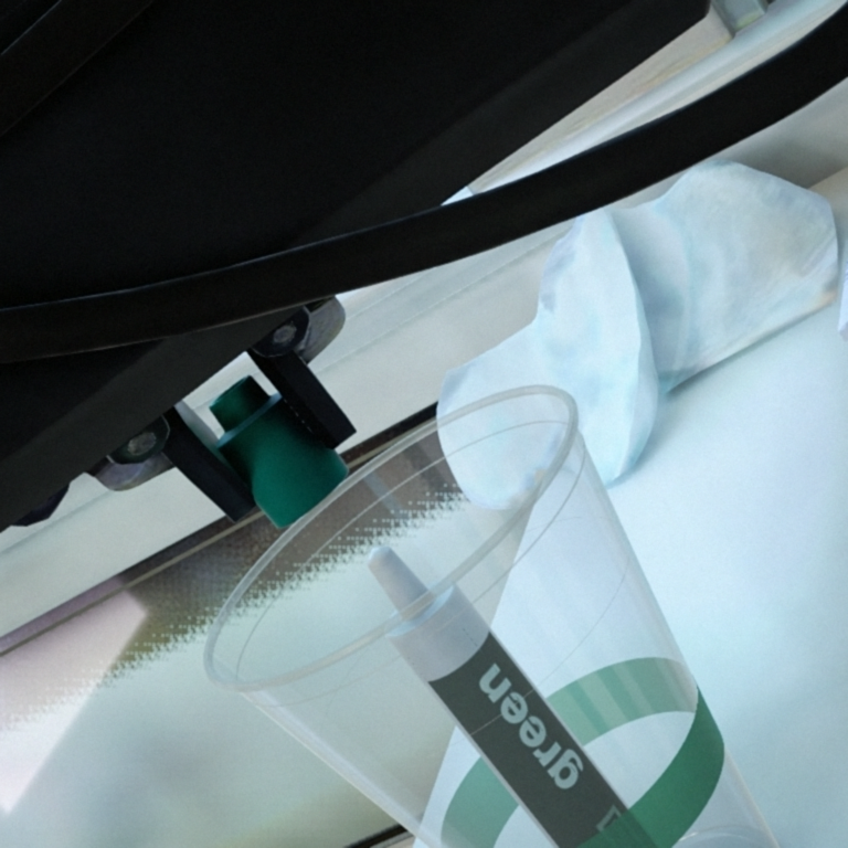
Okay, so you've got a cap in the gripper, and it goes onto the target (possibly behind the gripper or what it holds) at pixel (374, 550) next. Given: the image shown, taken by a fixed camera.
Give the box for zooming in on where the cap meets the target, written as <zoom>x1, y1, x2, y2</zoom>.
<zoom>170, 320, 450, 600</zoom>
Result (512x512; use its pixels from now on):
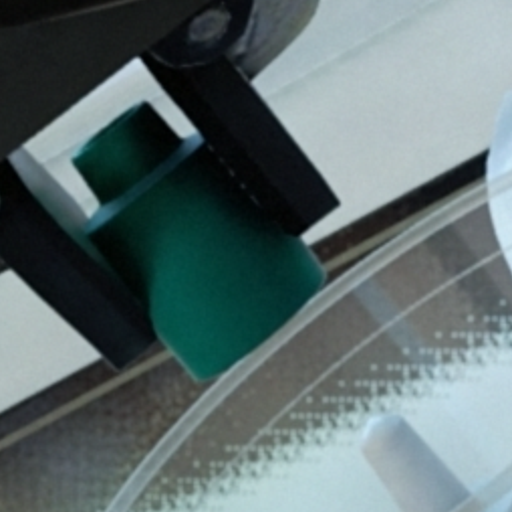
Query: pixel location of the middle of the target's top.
[372, 422]
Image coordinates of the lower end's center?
[264, 329]
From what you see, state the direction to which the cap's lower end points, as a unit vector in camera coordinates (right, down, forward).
[0.60, 0.79, 0.15]
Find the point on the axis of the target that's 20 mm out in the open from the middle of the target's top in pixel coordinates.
[264, 282]
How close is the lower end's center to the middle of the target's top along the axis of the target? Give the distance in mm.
17.2 mm
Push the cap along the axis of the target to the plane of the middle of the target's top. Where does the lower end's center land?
[358, 450]
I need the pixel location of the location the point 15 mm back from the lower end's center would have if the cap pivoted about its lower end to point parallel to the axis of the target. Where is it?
[180, 221]
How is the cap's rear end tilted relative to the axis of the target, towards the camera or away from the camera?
Away
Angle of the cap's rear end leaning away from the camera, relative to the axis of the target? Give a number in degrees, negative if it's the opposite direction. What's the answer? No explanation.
+7
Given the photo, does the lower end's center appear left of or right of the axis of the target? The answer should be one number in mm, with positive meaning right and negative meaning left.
-3.1
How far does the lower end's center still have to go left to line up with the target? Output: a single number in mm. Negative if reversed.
-3.1
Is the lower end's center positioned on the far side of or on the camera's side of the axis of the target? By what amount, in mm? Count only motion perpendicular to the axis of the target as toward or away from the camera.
4.7 mm to the camera's side
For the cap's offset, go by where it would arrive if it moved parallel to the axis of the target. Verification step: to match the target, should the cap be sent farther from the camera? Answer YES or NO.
YES
